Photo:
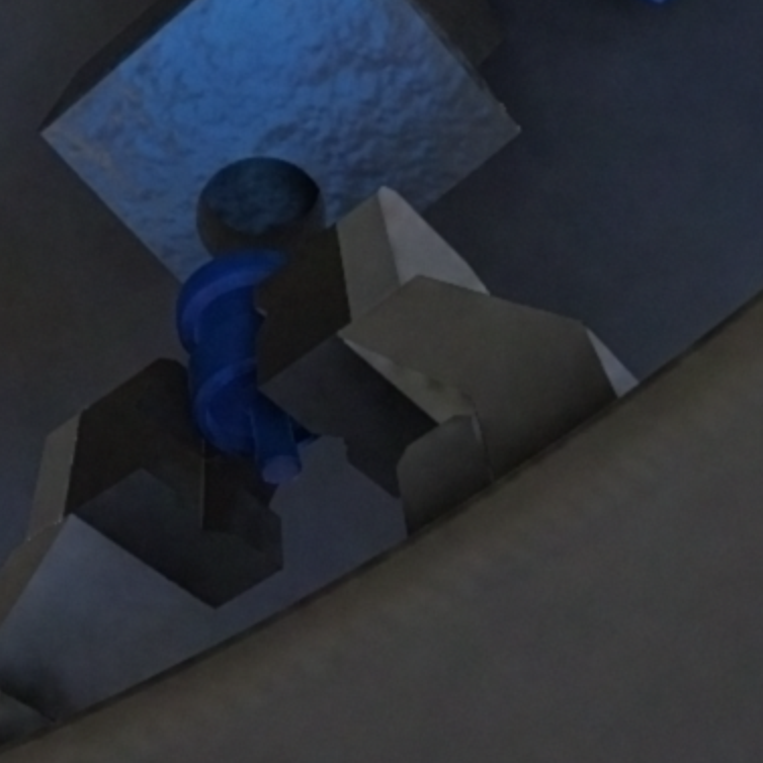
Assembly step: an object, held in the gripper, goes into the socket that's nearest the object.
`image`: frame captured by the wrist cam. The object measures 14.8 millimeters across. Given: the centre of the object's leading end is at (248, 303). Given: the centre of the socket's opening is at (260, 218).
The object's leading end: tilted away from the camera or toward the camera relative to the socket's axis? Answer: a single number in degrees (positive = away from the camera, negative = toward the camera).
-14

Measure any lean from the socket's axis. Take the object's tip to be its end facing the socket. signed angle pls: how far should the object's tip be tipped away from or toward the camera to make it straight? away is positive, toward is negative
+14°

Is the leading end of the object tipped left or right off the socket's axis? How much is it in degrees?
8 deg left

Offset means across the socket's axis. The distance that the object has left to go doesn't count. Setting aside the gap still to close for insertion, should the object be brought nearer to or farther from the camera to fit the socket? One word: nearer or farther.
farther

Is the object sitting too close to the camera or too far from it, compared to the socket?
Too close

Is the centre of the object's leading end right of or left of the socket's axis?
Left

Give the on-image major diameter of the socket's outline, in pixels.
131

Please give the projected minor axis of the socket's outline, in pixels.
119

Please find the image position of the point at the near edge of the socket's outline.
(263, 156)

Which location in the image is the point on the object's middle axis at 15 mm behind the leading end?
(266, 410)

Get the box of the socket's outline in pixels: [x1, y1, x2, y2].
[195, 156, 326, 276]

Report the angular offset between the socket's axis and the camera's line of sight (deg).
22

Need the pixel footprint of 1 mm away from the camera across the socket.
7.5

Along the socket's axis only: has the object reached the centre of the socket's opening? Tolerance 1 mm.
No

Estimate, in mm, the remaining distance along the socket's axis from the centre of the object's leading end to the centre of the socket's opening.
25.6 mm

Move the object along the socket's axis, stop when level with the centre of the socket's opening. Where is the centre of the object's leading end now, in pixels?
(252, 208)

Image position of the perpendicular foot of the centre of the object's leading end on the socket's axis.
(258, 314)
